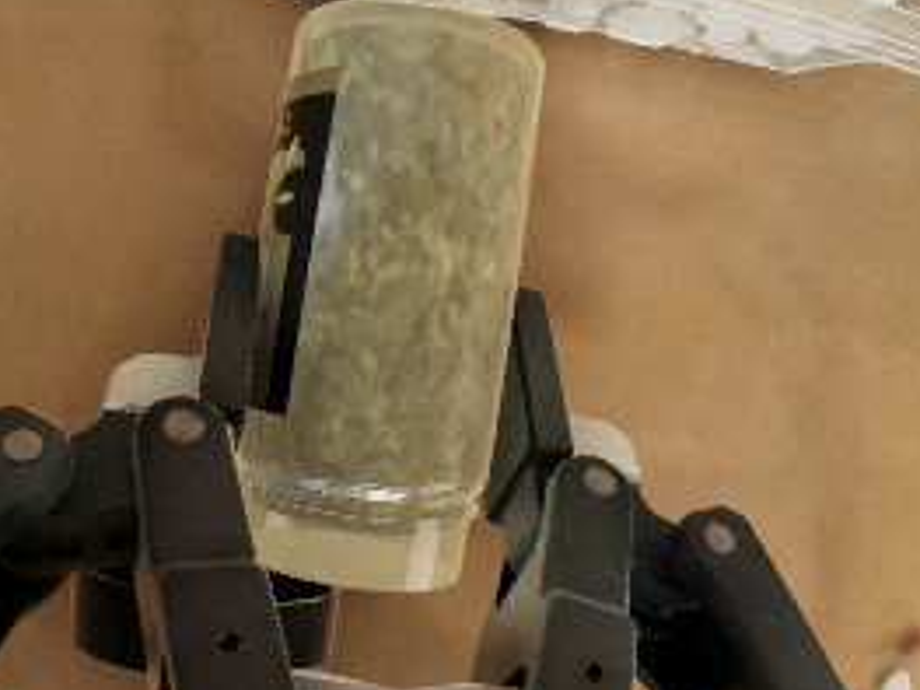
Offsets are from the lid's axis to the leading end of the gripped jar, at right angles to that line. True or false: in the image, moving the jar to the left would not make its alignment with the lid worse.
True
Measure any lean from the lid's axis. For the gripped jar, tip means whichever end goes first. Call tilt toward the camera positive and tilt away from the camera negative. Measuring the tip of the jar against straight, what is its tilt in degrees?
-4.3°
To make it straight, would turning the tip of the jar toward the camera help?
Yes
